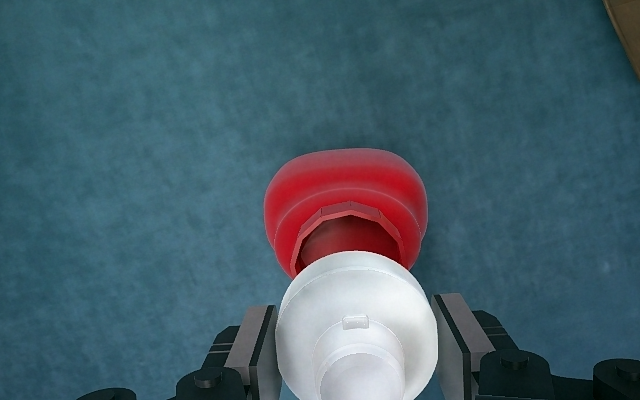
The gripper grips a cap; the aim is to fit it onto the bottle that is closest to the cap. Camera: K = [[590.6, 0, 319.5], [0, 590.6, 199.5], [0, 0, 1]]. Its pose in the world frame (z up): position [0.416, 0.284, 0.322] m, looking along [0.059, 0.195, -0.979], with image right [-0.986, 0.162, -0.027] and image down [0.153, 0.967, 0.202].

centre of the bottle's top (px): (349, 267)
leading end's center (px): (354, 322)
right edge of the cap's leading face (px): (430, 317)
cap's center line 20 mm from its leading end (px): (357, 357)
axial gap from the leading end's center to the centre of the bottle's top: 18.9 mm
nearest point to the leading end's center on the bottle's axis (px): (350, 289)

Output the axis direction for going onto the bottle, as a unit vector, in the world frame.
[0.00, 0.00, -1.00]

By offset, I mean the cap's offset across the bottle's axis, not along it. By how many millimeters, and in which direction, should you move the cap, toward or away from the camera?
9.6 mm toward the camera

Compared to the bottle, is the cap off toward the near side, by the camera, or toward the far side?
Toward the far side, 9.6 mm.

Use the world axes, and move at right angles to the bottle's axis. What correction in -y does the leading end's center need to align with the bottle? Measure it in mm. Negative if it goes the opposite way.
9.6

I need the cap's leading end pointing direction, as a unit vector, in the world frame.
[0.01, -0.01, -1.00]

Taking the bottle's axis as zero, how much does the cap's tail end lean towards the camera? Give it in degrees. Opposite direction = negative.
0

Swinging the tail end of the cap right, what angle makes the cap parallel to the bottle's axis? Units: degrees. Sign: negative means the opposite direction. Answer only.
0
